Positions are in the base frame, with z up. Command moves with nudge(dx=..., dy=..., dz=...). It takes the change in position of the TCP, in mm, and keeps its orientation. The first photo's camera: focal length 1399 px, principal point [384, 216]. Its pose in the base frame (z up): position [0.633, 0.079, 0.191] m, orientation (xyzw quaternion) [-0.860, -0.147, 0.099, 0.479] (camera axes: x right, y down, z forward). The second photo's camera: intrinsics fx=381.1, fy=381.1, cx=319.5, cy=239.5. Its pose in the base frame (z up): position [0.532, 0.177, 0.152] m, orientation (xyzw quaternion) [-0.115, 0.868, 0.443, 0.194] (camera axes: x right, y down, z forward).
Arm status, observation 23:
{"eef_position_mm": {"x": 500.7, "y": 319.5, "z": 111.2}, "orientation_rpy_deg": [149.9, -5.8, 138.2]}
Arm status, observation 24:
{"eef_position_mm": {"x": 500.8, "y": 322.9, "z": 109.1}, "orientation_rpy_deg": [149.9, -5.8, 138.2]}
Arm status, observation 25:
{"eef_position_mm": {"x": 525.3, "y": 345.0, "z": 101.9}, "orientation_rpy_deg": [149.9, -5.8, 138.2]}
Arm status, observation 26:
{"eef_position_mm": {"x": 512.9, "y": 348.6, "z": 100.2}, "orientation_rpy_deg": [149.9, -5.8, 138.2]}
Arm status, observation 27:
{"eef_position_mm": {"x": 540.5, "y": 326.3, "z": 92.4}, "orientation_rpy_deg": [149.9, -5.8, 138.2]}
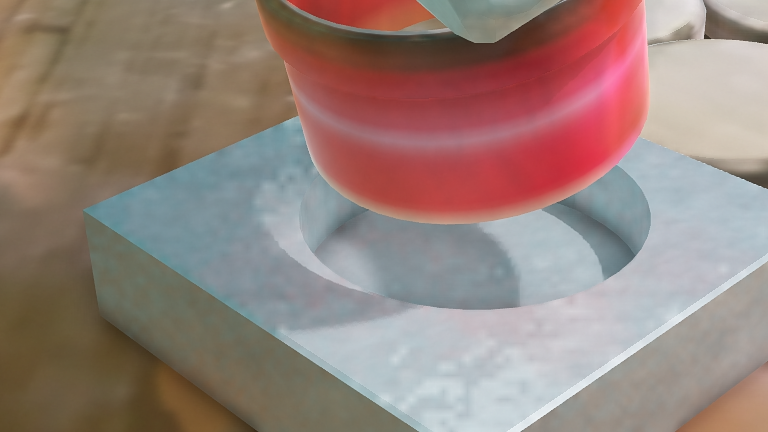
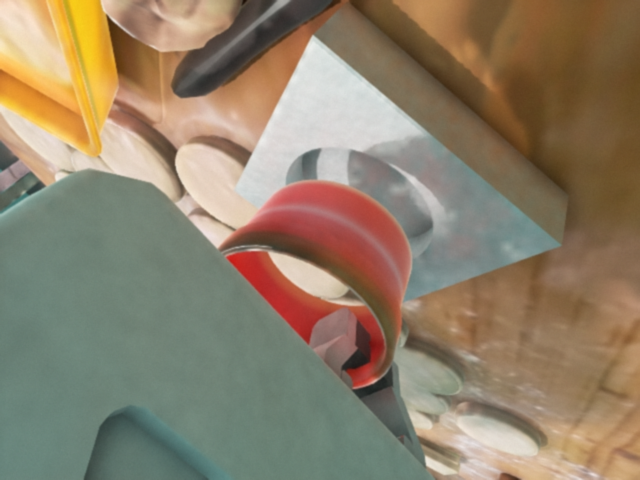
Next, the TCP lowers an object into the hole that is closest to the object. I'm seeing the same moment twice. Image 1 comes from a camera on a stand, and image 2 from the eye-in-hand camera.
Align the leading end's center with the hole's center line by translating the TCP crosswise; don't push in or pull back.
nudge(dx=-0.4, dy=0.9, dz=0.0)
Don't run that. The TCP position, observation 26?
{"x": 512.9, "y": 348.6, "z": 100.2}
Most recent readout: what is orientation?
[149.9, -5.8, 138.2]
